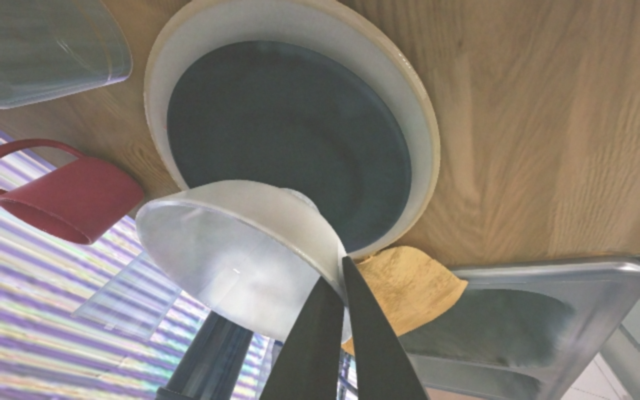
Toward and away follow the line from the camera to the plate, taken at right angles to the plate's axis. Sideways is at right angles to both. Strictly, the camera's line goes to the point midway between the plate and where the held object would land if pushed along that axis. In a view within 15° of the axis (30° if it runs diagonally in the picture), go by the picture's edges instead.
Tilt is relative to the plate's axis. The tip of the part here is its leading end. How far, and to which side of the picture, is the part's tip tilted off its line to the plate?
7.1° to the right
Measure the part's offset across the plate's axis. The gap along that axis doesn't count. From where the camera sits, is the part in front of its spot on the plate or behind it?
behind
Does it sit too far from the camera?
Yes.
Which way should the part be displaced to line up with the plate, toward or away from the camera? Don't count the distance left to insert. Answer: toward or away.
toward
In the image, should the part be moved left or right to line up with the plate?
Left
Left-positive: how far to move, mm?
12.5 mm
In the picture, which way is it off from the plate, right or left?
right
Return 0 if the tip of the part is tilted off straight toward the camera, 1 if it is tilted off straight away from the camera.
1
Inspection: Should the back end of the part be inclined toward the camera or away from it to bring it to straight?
The back end should be inclined 1.9° away from the camera.
